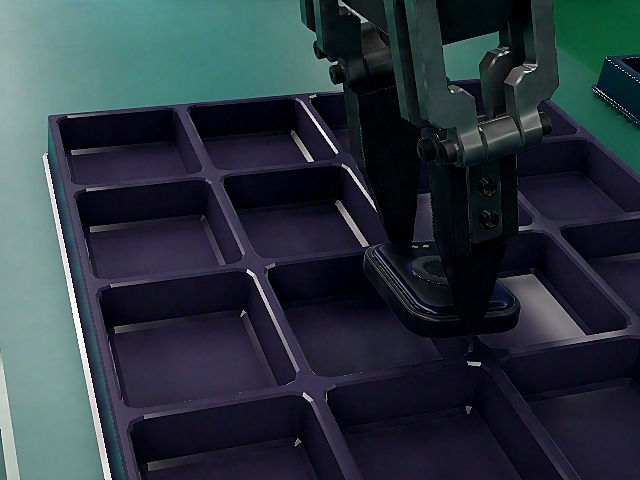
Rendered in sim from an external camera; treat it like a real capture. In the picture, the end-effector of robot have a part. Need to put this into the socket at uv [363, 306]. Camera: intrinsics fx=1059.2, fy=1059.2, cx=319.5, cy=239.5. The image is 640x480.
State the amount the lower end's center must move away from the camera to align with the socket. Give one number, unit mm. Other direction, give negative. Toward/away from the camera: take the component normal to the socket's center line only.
14.8

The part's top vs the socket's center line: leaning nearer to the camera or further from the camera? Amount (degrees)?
6° further

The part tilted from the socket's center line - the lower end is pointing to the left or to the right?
left

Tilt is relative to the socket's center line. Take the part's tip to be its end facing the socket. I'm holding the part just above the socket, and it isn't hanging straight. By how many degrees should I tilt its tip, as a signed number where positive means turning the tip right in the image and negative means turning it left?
2°

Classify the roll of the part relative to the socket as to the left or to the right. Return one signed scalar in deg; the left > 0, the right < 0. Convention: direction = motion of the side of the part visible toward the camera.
-1

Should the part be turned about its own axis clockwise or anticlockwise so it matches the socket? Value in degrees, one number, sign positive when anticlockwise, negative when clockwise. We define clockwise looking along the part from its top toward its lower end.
-1
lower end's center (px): (437, 297)
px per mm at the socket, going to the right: 2.9
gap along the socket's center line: 17.0 mm
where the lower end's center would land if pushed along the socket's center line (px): (432, 339)
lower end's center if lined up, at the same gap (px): (366, 265)
